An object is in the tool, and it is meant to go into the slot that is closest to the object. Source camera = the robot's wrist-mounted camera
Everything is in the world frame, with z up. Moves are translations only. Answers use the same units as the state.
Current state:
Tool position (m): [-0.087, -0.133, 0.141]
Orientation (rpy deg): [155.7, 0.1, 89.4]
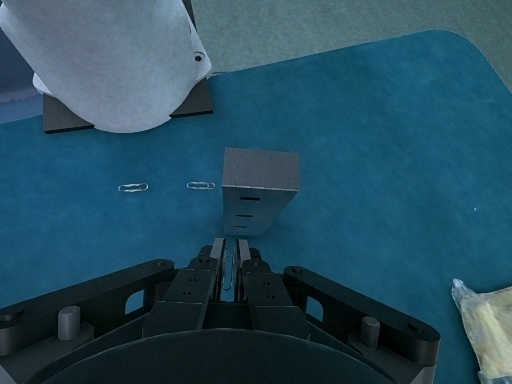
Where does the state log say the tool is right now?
[-0.087, -0.133, 0.141]
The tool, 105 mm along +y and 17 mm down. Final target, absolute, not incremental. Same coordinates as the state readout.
[-0.087, -0.028, 0.124]
